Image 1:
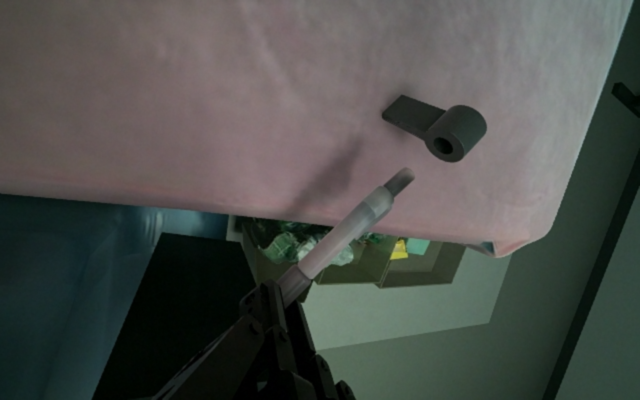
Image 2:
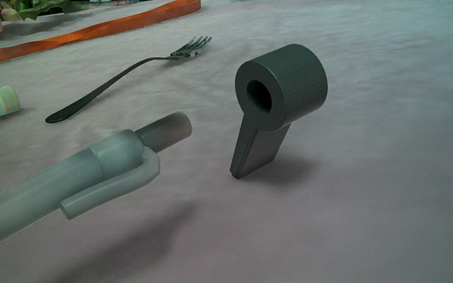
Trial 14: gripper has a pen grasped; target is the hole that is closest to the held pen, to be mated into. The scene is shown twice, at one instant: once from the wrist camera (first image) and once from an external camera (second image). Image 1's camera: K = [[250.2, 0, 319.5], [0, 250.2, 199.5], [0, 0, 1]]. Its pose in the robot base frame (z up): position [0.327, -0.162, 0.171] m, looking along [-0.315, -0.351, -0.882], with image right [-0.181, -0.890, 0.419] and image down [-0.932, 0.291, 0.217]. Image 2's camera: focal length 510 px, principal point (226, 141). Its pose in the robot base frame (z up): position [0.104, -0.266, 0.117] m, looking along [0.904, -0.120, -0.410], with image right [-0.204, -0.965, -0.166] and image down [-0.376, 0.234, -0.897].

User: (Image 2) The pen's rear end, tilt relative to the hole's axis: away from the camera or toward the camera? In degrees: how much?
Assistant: away, 1.2 deg
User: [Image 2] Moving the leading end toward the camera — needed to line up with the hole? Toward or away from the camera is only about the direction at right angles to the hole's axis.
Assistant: yes
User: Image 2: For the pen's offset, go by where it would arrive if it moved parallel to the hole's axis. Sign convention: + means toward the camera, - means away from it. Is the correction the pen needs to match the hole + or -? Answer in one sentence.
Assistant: The correction is +.
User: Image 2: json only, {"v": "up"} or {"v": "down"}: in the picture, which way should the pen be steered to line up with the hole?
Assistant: {"v": "down"}
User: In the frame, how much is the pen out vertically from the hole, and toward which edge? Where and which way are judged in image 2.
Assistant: 3 mm, toward the top edge
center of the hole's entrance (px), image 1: (442, 146)
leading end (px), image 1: (409, 172)
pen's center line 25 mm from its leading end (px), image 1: (382, 198)
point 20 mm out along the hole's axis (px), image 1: (424, 165)
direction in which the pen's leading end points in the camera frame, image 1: [0.73, -0.67, 0.11]
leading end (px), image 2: (185, 122)
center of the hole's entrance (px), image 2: (258, 97)
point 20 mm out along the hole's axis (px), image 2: (220, 114)
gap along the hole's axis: 33 mm
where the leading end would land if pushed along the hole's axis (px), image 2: (250, 93)
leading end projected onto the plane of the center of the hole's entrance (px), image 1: (441, 139)
